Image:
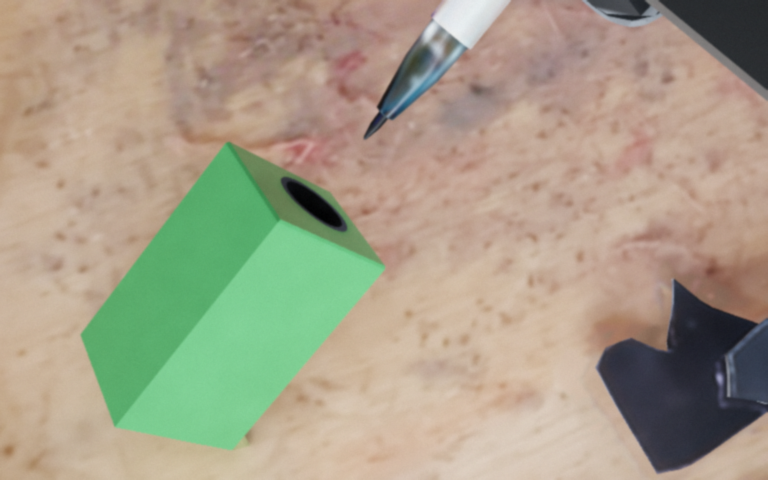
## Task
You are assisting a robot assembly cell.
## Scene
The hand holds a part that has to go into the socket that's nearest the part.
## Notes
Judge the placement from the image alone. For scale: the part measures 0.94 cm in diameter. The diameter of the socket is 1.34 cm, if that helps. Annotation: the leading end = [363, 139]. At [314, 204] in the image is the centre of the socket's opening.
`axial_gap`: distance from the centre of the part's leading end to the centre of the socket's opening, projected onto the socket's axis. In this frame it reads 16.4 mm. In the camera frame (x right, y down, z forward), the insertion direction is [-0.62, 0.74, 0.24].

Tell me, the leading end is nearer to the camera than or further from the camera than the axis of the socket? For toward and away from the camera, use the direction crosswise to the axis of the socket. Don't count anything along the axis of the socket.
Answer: nearer

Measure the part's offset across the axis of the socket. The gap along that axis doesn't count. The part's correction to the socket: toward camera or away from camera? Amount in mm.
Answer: Away from camera, 3.4 mm.
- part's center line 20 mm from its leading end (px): [432, 54]
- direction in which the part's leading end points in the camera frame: [-0.63, 0.74, 0.23]
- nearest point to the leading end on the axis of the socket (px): [367, 138]
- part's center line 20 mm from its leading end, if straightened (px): [432, 54]
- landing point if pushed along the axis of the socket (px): [310, 206]
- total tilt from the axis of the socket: 0.6°
